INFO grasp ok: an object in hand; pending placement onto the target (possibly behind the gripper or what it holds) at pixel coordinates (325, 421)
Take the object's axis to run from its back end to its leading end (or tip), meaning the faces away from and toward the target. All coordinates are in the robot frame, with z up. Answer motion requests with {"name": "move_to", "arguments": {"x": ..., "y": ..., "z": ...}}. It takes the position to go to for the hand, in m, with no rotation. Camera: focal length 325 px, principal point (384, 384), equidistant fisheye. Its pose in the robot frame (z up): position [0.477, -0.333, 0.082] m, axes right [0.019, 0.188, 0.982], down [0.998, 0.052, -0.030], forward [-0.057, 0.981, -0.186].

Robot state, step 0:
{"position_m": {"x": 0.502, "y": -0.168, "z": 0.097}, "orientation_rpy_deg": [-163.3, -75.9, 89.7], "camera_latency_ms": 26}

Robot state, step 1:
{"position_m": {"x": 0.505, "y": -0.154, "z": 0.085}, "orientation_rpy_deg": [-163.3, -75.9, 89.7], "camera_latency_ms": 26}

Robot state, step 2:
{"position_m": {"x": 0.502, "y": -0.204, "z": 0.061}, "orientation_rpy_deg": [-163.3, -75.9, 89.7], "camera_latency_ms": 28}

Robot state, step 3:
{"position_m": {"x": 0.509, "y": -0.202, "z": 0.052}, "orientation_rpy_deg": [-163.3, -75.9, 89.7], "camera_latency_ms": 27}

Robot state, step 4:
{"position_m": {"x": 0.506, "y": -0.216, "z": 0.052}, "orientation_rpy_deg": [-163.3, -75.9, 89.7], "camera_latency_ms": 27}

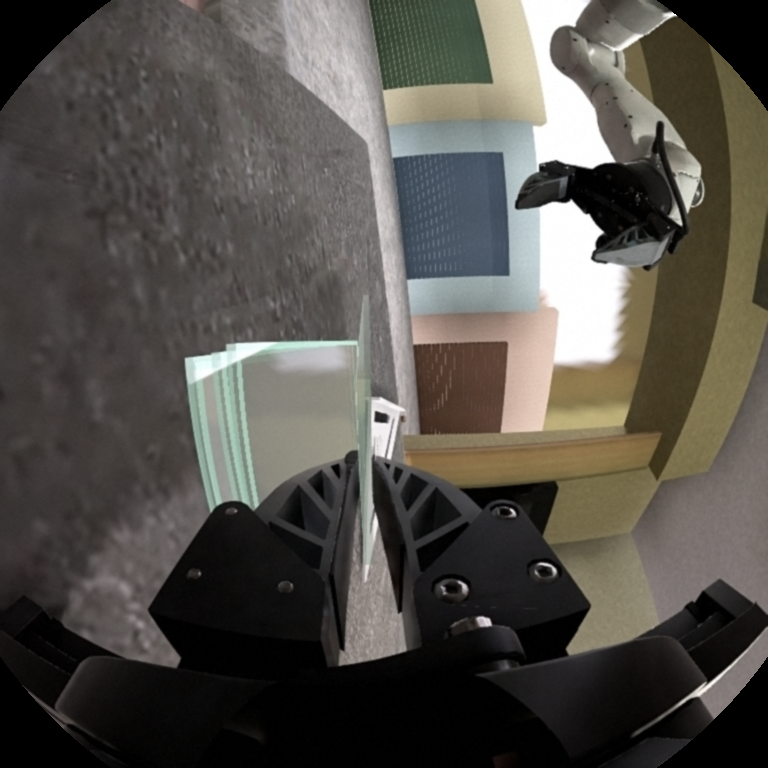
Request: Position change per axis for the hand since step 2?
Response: {"x": 0.004, "y": -0.012, "z": -0.009}
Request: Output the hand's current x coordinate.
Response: 0.506
